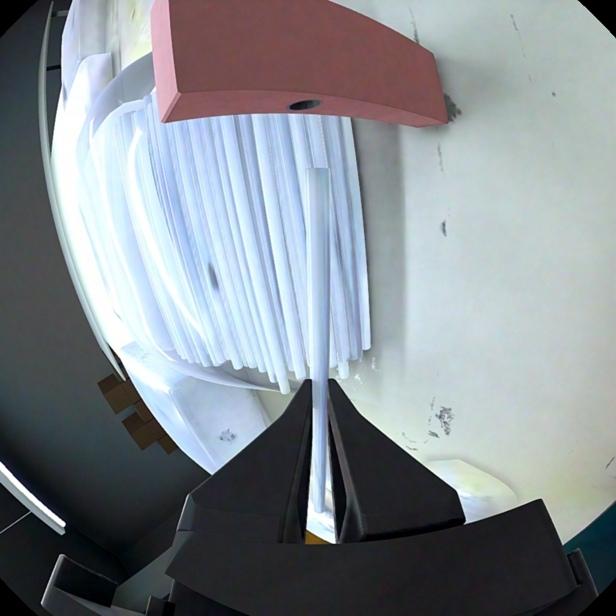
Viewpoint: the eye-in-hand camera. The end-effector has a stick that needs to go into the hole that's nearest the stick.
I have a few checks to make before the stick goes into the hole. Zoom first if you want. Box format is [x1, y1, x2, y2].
[220, 50, 410, 240]
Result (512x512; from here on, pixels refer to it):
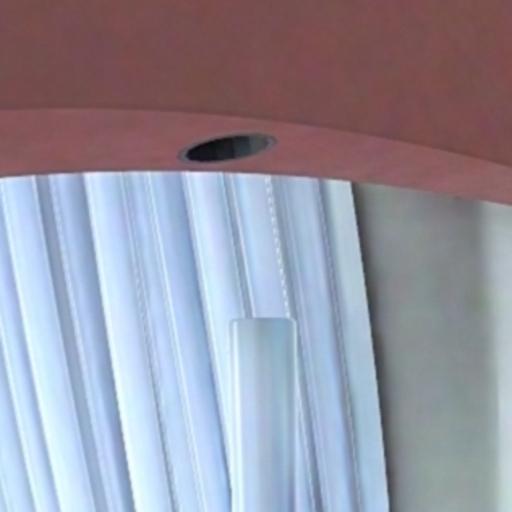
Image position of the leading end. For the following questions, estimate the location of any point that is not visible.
(261, 319)
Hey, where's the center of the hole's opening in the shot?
(226, 149)
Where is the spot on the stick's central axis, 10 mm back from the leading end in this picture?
(263, 404)
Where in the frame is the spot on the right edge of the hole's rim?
(269, 142)
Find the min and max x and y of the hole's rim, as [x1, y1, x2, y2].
[185, 135, 268, 161]
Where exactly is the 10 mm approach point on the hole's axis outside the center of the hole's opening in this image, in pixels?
(243, 232)
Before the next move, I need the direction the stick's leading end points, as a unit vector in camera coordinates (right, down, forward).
[-0.03, -0.90, -0.43]
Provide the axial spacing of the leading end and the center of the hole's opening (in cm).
2.0
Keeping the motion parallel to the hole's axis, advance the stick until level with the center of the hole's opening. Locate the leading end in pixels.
(231, 158)
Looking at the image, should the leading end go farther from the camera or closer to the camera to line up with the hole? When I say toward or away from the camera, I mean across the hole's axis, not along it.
Closer
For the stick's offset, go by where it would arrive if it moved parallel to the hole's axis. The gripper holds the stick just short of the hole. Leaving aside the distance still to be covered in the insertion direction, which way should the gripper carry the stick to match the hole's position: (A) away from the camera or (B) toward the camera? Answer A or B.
B
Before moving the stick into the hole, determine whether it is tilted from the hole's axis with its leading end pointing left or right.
Right
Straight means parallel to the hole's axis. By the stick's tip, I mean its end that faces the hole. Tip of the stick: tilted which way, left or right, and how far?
8° to the right
